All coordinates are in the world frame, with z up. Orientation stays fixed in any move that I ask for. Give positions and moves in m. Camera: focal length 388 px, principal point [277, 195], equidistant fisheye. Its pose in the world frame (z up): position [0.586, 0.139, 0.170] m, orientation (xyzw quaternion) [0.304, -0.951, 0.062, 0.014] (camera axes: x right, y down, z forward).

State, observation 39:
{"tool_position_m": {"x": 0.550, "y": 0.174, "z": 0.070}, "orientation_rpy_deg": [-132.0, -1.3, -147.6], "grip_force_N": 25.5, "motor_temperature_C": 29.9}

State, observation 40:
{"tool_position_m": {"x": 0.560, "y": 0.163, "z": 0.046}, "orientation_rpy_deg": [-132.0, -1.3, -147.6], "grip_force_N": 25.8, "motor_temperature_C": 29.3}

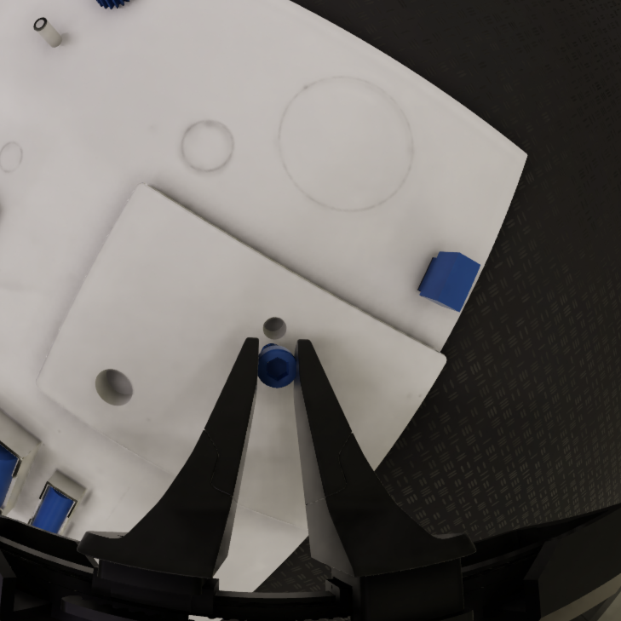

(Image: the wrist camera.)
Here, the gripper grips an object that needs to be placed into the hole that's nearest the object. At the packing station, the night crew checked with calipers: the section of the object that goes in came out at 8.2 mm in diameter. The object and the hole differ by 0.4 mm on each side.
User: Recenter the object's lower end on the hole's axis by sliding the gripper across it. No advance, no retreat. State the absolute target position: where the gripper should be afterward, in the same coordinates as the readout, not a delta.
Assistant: {"x": 0.564, "y": 0.155, "z": 0.046}

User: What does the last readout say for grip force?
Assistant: 25.8 N

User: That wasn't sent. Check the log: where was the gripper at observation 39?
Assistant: {"x": 0.550, "y": 0.174, "z": 0.070}
